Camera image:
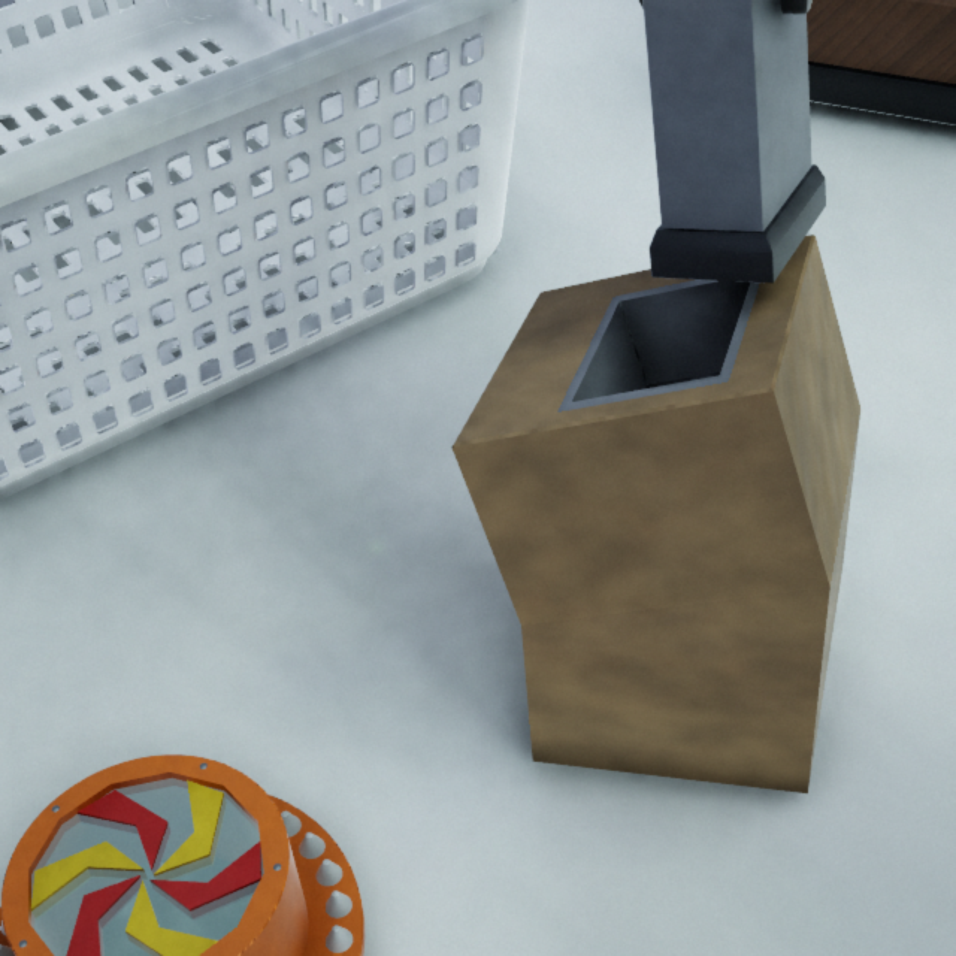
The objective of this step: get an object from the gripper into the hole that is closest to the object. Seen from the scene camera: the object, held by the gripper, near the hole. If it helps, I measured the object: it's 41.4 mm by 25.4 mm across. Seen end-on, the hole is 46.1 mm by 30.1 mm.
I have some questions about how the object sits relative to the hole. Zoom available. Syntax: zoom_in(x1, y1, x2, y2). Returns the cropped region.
zoom_in(426, 0, 956, 530)
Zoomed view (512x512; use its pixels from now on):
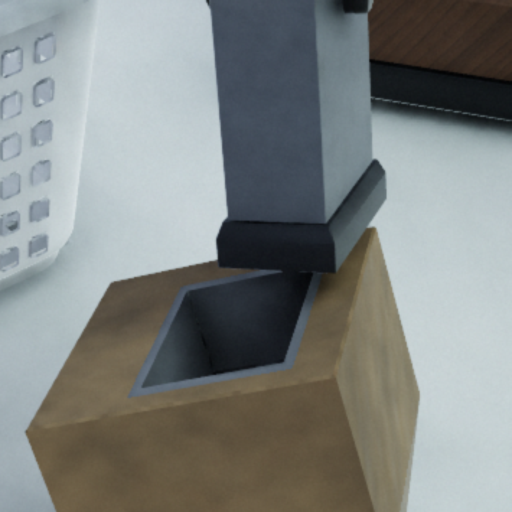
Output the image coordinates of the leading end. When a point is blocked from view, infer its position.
[304, 232]
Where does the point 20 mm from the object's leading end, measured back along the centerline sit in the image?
[299, 143]
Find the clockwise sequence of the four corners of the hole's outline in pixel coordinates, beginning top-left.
[186, 291], [316, 264], [283, 362], [140, 388]
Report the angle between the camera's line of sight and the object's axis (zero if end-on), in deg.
68.1
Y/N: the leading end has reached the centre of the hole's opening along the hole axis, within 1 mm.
no
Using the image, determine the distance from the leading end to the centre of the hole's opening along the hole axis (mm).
7.9
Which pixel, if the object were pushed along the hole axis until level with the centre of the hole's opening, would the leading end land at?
[314, 265]
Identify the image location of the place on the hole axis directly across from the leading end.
[221, 290]
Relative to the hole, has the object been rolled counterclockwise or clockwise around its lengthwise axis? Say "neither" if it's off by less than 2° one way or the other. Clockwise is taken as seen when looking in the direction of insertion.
clockwise
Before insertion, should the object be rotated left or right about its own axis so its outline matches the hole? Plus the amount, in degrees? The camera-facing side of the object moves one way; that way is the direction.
8.5° right
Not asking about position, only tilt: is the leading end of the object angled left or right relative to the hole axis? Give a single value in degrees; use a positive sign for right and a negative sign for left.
-11.5
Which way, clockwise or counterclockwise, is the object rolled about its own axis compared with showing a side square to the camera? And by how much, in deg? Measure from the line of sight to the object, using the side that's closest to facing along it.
17.9° clockwise
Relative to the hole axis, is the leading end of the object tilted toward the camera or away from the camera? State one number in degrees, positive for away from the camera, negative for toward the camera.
2.4
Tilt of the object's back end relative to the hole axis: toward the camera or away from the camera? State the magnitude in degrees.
2.4° toward
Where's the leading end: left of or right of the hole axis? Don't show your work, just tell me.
right
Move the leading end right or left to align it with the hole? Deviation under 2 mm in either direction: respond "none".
left
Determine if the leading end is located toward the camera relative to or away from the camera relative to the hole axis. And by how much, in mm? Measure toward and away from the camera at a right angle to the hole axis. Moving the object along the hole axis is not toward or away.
18.0 mm away
